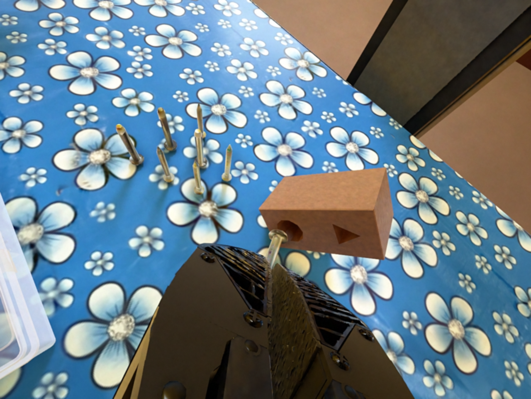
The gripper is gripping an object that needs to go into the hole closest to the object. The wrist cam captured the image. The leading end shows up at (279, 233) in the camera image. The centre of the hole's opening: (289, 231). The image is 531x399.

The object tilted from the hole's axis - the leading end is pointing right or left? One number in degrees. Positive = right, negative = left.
-11
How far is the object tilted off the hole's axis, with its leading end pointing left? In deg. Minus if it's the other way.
+11
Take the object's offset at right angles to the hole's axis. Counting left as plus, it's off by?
4 mm
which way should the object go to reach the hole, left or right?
right
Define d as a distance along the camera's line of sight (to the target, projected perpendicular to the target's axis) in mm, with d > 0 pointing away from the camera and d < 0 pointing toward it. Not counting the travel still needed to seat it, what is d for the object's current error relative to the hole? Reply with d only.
6
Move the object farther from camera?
No
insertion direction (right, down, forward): [0.48, -0.59, 0.65]
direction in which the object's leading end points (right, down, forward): [0.32, -0.70, 0.64]
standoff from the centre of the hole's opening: 1 mm
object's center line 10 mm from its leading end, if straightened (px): (271, 245)
